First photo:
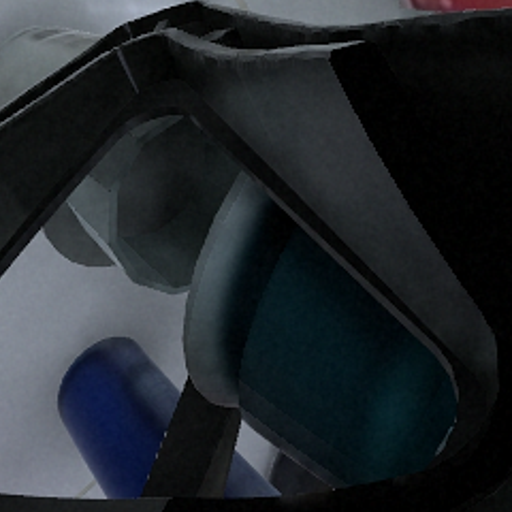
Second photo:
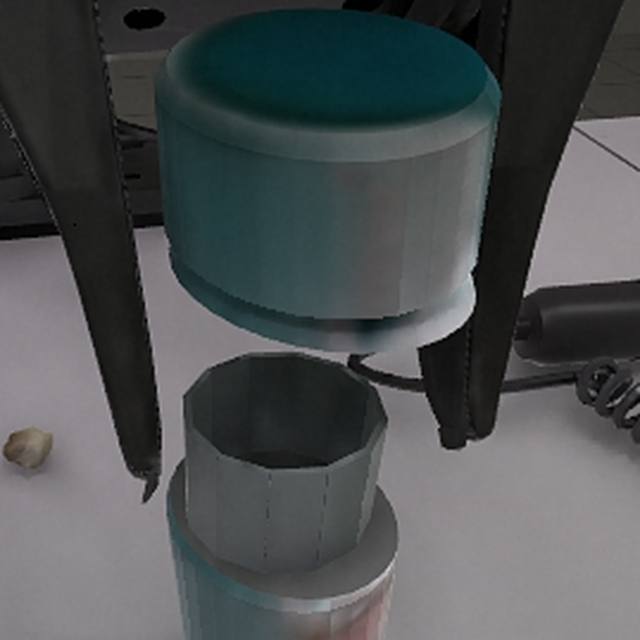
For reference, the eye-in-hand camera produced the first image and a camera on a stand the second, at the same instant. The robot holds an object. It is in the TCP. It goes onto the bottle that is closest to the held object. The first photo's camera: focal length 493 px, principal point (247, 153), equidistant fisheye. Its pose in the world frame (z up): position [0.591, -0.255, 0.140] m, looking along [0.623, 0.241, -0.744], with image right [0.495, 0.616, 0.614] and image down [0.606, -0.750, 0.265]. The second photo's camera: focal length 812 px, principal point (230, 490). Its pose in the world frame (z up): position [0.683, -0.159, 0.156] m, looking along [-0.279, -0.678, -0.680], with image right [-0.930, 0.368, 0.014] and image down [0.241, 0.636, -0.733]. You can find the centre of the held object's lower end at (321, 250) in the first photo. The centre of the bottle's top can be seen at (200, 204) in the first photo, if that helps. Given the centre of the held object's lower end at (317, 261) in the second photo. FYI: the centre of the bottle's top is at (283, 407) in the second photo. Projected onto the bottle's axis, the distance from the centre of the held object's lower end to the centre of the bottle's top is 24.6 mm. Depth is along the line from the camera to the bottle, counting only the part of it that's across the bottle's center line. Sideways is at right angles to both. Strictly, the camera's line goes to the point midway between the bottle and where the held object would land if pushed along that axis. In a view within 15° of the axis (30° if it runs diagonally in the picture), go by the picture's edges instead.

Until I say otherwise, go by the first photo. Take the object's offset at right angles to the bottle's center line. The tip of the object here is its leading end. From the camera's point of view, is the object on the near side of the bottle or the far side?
The near side.
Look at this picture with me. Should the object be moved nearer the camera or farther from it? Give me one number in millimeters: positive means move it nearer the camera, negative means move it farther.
-1.6 mm
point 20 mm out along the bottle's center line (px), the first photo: (290, 260)
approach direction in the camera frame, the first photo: [-0.61, -0.26, 0.74]
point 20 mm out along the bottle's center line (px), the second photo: (292, 287)
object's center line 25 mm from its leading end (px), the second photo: (338, 47)
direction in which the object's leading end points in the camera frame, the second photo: [-0.01, 0.73, 0.69]
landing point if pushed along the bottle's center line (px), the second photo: (303, 414)
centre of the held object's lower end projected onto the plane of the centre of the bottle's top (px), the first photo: (203, 184)
